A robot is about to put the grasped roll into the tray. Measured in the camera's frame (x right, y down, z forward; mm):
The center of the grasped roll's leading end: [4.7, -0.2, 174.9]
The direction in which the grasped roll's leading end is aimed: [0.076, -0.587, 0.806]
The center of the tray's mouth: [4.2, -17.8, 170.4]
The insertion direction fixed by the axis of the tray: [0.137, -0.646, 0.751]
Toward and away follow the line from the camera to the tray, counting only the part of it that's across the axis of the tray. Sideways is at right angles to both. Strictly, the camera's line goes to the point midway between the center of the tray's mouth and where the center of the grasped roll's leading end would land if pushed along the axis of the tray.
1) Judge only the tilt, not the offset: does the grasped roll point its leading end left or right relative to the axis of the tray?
left
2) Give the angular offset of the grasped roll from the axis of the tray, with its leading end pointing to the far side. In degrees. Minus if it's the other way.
5.1
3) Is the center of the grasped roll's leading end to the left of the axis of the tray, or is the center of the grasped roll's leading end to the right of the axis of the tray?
right
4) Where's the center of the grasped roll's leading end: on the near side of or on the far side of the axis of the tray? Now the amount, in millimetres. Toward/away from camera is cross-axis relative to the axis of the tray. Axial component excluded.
far side, 15.9 mm
